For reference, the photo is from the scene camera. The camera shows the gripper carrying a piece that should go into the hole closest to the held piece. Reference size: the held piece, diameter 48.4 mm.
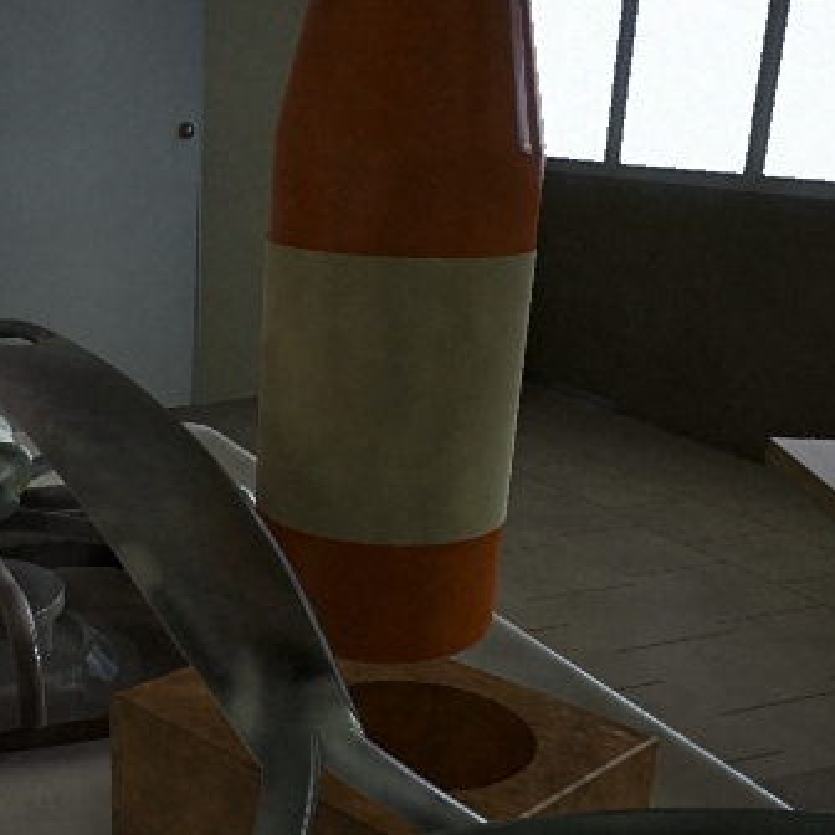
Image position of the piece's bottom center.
(369, 621)
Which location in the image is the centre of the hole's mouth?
(413, 731)
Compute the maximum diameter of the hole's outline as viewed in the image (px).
244 px
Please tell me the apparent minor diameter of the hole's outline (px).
109 px
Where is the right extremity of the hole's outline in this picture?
(537, 741)
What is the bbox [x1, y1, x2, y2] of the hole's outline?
[293, 680, 537, 792]
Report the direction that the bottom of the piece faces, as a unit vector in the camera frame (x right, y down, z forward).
[-0.02, 0.93, 0.36]
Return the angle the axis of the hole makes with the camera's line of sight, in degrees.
63°
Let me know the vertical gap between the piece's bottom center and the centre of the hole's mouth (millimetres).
24 mm
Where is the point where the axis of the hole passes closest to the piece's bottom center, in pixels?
(421, 625)
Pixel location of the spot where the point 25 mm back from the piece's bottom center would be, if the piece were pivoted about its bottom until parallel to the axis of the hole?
(376, 503)
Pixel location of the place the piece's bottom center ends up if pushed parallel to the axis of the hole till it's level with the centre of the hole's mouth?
(363, 726)
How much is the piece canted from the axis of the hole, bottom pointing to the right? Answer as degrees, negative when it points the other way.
-1
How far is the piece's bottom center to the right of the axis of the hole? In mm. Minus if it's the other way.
-10
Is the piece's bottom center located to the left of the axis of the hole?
yes
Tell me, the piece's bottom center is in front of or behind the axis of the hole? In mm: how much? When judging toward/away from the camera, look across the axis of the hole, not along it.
0 mm
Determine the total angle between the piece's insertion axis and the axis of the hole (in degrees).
1°
